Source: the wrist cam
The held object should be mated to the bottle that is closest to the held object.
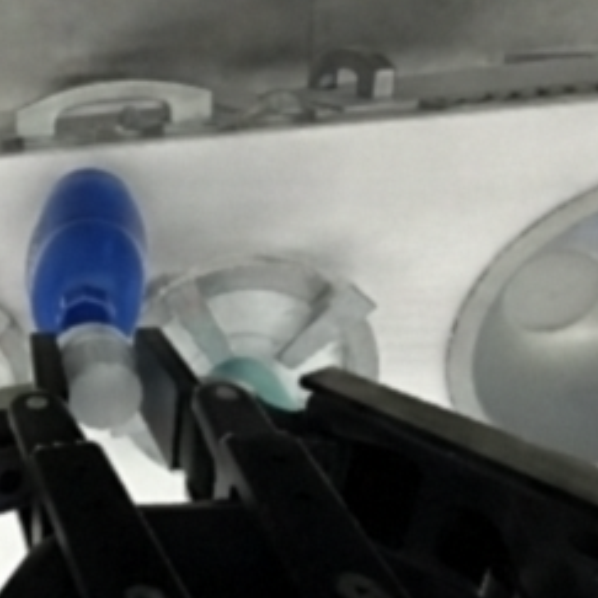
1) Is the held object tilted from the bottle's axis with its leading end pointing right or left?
left
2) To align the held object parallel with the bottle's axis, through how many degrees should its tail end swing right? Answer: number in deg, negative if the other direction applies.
-9
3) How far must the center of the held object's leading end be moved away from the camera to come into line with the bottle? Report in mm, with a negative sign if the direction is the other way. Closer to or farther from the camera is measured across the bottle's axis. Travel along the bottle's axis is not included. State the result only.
2.7
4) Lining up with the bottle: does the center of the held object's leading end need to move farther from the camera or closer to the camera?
farther
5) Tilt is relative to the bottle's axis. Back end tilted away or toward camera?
toward
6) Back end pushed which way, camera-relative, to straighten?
Away from the camera.
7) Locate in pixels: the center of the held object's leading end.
(90, 363)
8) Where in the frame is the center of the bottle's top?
(86, 322)
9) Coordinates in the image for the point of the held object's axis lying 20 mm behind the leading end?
(103, 392)
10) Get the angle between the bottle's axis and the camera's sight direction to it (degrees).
23°
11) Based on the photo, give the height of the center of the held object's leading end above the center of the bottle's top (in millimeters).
35.9 mm
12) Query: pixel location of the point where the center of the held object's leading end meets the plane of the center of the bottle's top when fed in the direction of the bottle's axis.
(89, 315)
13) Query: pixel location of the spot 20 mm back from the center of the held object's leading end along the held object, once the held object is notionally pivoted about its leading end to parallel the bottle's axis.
(91, 398)
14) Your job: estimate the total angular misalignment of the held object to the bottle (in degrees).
10°
